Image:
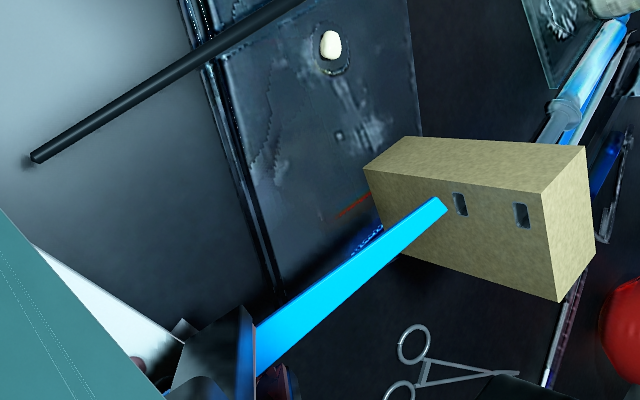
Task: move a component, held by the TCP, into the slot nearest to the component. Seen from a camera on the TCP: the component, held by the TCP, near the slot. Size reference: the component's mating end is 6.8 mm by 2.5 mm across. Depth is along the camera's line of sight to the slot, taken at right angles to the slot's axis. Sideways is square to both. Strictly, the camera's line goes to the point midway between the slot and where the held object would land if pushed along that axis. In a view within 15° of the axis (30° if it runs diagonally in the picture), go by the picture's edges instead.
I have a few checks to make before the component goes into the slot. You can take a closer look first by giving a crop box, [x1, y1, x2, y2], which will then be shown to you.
[350, 150, 480, 280]
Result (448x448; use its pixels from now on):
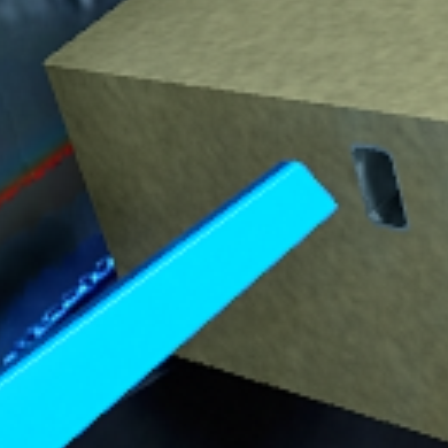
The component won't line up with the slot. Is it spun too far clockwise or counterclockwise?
It's spun 16.4° too far counterclockwise.
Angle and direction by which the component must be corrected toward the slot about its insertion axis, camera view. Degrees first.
16.4° clockwise
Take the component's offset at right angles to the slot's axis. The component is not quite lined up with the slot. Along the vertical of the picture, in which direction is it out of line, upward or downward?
Upward
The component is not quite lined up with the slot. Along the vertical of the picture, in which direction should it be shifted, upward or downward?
Downward
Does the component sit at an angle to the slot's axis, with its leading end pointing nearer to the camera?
yes
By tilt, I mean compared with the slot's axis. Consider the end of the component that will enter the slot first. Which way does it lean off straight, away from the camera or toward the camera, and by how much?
Toward the camera, 14.9°
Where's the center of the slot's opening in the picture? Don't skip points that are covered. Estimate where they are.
(379, 187)
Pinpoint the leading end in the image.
(315, 179)
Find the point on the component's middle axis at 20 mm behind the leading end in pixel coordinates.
(144, 316)
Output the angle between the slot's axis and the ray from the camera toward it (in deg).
49.7
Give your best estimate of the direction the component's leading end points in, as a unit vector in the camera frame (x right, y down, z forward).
[0.78, -0.58, 0.21]
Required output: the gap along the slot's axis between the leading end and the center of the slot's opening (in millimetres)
6
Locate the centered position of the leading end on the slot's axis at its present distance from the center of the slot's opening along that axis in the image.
(338, 226)
